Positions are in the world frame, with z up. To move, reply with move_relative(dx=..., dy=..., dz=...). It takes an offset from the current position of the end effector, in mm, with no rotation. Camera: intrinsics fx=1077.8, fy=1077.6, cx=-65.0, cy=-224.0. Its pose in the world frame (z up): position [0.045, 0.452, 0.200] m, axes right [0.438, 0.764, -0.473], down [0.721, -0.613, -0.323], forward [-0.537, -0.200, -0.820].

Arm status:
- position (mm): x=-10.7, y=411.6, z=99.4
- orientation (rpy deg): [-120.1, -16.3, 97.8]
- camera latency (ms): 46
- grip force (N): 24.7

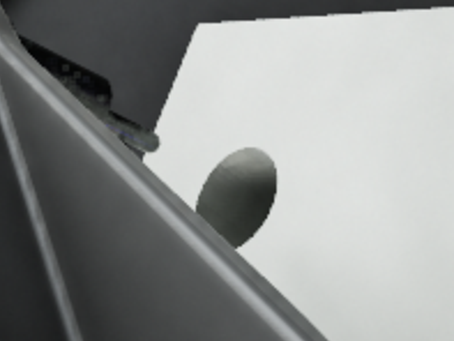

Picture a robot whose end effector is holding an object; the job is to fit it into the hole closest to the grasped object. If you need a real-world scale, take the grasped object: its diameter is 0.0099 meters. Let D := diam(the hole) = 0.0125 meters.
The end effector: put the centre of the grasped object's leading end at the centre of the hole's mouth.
move_relative(dx=7.1, dy=1.9, dz=-10.3)
